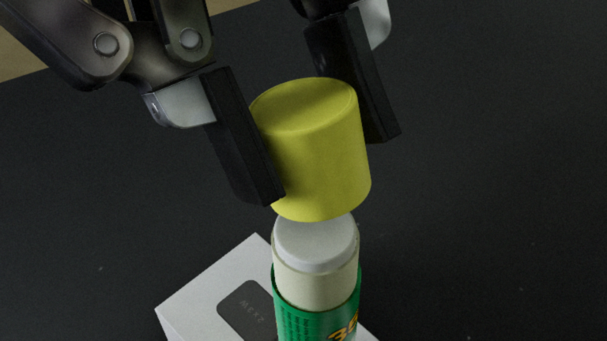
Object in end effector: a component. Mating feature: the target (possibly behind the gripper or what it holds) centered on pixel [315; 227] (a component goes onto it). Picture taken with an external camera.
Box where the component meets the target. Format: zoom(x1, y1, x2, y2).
zoom(200, 60, 450, 310)
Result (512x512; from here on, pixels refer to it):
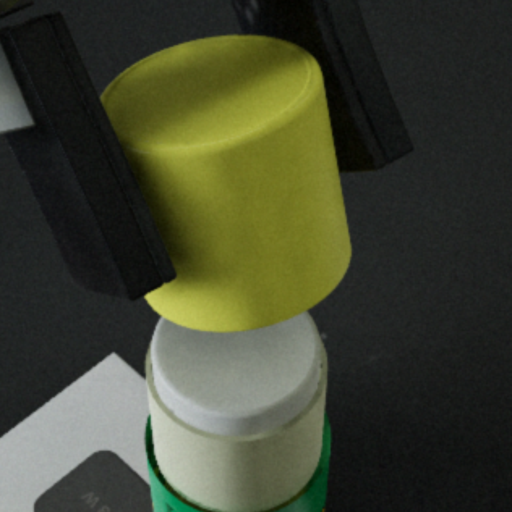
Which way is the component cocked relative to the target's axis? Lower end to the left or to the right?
right
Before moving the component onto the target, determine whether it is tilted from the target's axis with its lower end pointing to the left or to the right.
right
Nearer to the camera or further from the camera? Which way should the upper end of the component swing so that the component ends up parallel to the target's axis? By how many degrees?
13° nearer
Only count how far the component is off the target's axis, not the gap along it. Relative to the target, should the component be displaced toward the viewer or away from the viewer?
Toward the viewer
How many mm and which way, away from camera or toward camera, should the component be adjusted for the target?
6.8 mm toward the camera.
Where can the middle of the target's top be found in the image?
(236, 343)
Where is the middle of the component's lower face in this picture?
(245, 262)
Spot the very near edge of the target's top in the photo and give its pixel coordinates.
(236, 416)
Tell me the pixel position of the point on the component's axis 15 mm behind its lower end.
(225, 176)
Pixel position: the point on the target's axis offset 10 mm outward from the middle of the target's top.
(235, 300)
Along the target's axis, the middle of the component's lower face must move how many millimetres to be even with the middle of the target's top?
10.1 mm
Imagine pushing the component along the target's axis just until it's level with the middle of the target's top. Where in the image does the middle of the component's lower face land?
(245, 306)
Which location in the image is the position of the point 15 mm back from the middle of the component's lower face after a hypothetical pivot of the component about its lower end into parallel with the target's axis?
(244, 190)
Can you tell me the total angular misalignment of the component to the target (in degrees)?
16
